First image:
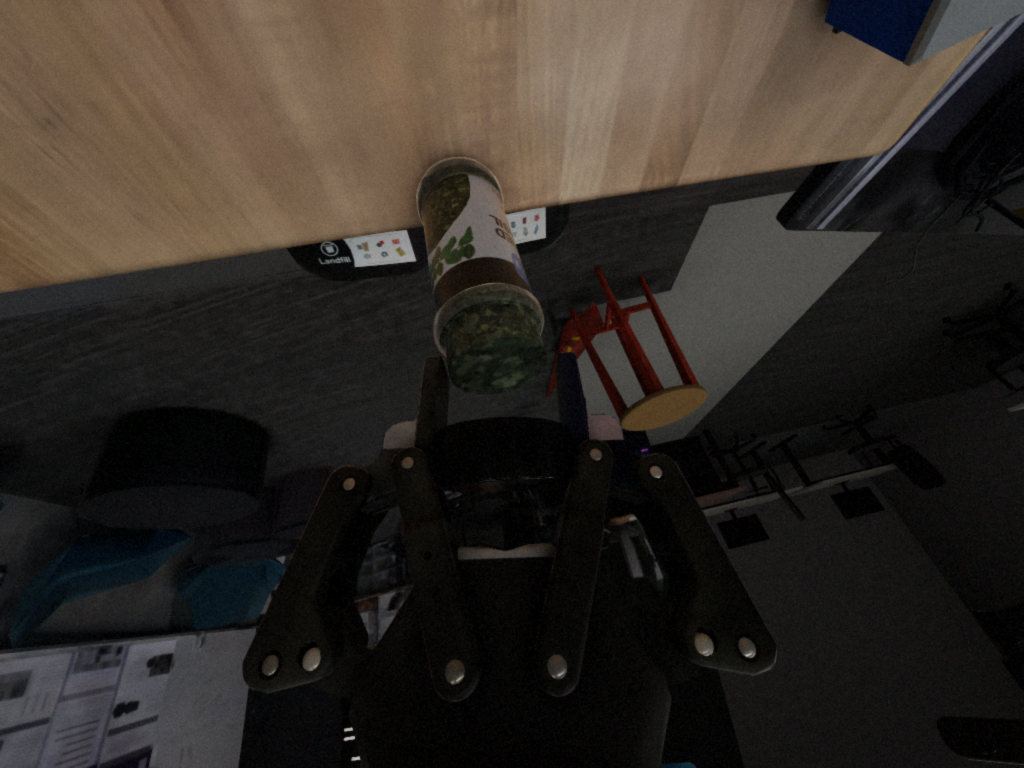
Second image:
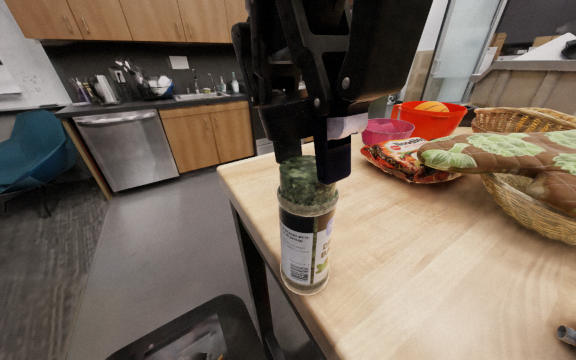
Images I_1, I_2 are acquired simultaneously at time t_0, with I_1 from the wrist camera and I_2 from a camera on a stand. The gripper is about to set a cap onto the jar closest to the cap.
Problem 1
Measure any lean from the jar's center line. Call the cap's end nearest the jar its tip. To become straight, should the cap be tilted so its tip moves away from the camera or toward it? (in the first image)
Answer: It should be tilted so its tip moves away from the camera.
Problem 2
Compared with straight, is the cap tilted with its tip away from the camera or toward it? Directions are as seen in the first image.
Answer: It's tilted with its tip toward the camera.
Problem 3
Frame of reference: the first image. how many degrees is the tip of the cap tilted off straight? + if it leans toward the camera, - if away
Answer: +10.0°
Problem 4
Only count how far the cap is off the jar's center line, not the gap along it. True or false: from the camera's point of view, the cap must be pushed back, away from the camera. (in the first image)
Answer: False
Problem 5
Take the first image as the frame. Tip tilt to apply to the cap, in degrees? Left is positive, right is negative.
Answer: +10.0°
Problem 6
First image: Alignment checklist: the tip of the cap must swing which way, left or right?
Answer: left
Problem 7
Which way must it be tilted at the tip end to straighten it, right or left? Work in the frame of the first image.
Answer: left
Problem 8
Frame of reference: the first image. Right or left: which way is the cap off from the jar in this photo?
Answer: It's off to the left.
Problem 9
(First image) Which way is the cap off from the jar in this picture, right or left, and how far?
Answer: Left, 4 mm
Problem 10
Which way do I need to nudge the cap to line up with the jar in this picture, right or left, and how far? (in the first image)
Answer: Right, 4 mm
